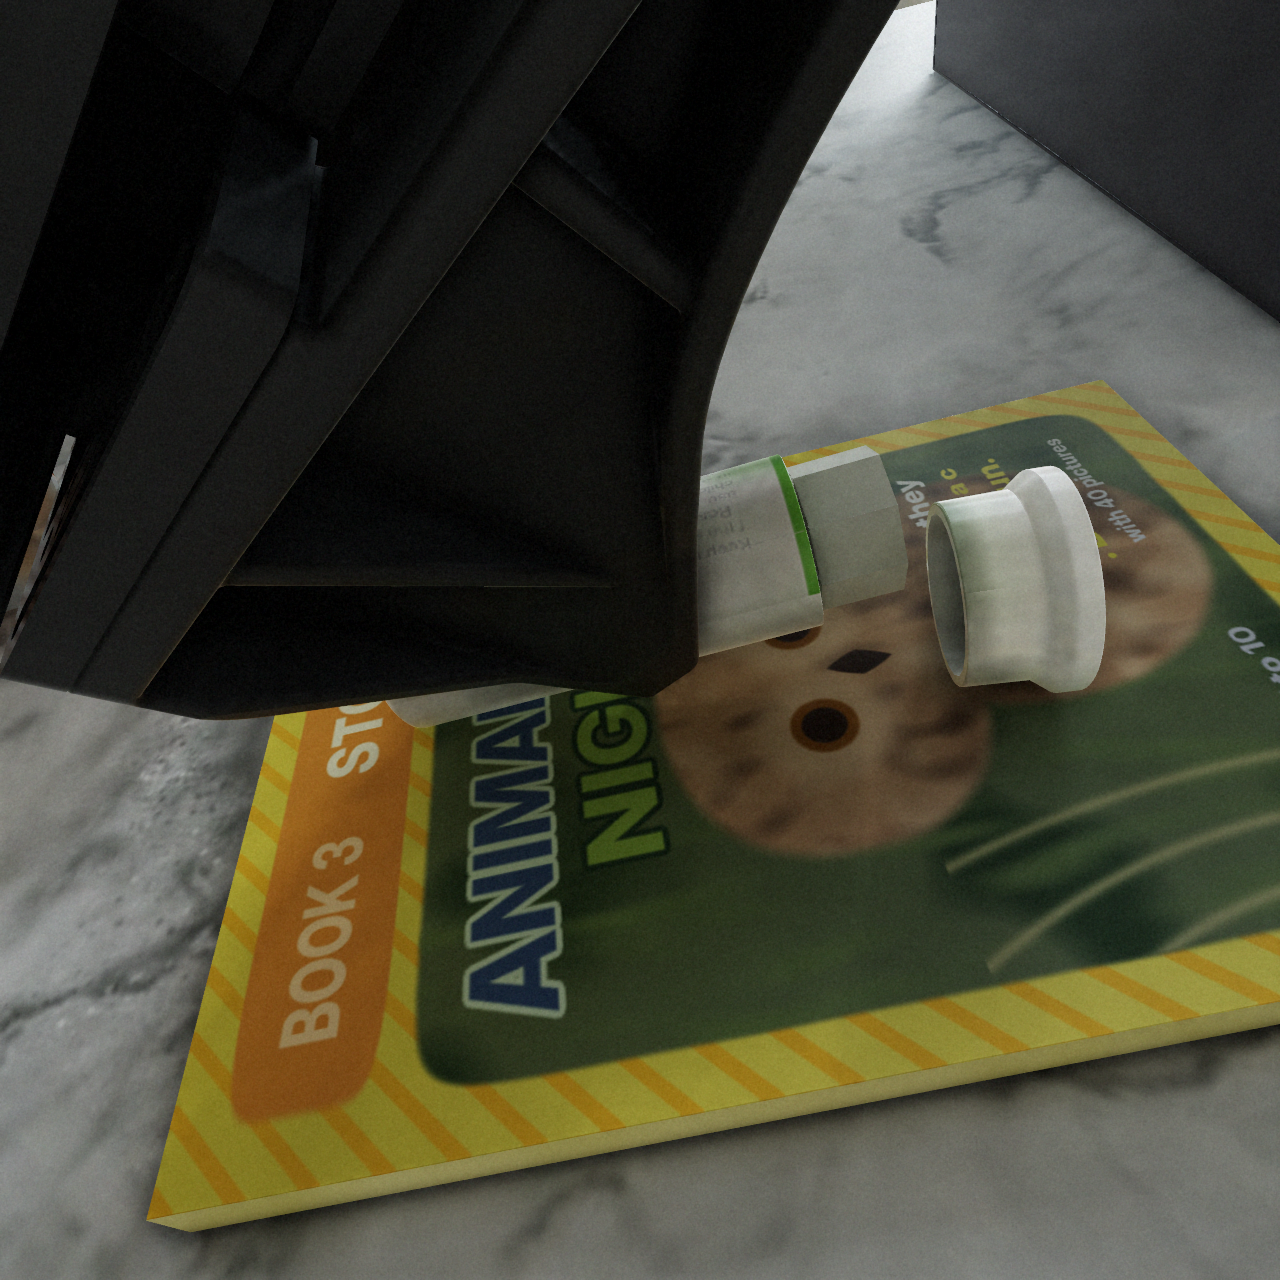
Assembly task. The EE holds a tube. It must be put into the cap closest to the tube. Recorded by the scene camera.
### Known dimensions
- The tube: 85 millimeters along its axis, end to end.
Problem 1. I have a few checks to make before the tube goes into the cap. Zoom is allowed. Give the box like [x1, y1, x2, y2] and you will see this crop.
[540, 170, 1150, 780]
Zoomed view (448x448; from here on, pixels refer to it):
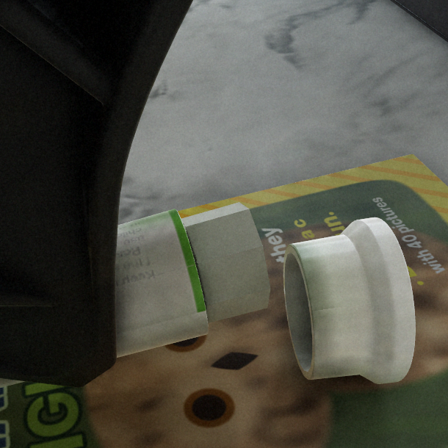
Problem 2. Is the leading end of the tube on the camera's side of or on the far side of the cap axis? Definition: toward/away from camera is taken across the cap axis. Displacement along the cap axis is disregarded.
far side
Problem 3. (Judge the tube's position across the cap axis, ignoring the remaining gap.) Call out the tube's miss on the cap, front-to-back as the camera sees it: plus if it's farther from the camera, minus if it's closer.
+4.4 mm
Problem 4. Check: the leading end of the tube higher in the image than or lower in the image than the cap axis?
higher
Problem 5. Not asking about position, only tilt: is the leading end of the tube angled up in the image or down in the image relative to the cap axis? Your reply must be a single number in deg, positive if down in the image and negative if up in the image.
-6
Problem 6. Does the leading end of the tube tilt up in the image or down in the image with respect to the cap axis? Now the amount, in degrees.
6 deg up
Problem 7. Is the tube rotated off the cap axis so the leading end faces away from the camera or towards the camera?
away
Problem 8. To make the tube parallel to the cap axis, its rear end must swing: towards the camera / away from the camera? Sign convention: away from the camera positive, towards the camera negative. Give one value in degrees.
4
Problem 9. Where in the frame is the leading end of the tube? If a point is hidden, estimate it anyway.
(253, 254)
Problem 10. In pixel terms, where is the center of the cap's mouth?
(297, 312)
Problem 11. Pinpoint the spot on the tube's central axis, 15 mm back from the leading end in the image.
(186, 273)
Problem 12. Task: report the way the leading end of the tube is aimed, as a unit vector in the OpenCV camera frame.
[0.96, -0.25, -0.13]
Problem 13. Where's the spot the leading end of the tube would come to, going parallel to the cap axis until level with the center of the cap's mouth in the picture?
(285, 249)
